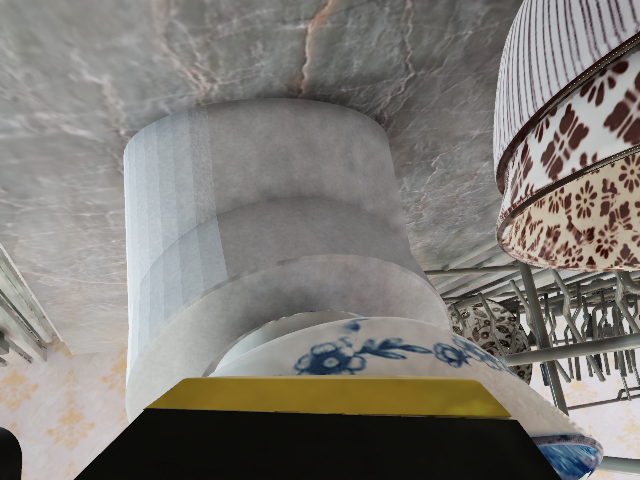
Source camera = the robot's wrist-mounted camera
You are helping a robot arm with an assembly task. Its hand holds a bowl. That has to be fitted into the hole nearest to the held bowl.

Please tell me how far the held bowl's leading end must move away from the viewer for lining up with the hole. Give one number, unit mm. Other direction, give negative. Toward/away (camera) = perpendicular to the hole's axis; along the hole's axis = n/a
21.2
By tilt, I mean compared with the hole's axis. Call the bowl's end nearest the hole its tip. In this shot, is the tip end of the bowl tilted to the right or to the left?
It's tilted to the left.
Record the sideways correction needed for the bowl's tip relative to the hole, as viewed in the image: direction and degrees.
Right, 2°
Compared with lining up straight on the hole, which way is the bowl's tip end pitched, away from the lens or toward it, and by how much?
Toward the lens, 9°
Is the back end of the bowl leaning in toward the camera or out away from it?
away
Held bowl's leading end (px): (294, 362)
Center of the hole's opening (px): (301, 387)
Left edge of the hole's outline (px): (199, 420)
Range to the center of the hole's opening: 17.4 cm
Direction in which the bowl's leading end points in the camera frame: [-0.32, -0.68, 0.66]
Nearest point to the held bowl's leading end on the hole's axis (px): (306, 403)
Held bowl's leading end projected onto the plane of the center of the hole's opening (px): (290, 346)
